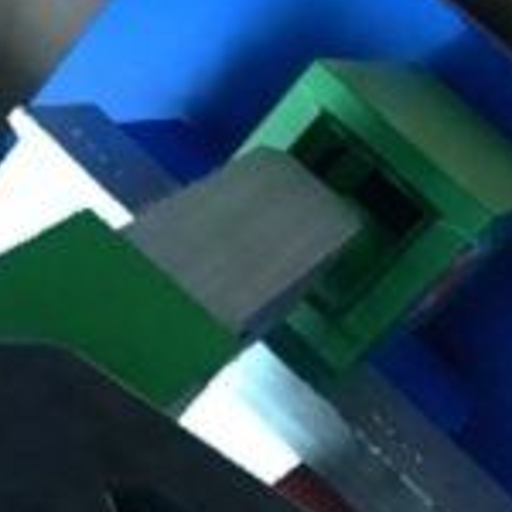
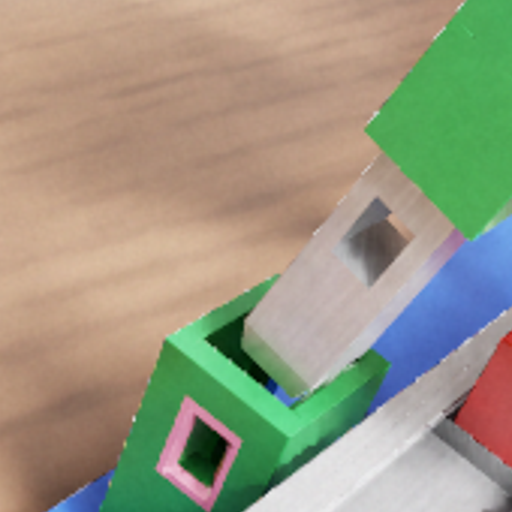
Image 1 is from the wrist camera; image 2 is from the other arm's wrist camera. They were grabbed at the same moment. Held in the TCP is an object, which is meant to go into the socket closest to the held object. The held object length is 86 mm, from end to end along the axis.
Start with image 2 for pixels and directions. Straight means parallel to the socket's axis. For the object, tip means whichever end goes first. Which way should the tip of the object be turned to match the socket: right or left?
Right

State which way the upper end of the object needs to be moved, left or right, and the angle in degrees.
Left, 11 degrees

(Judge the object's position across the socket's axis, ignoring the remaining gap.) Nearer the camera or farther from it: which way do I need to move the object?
Farther from it.

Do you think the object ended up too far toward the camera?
Yes
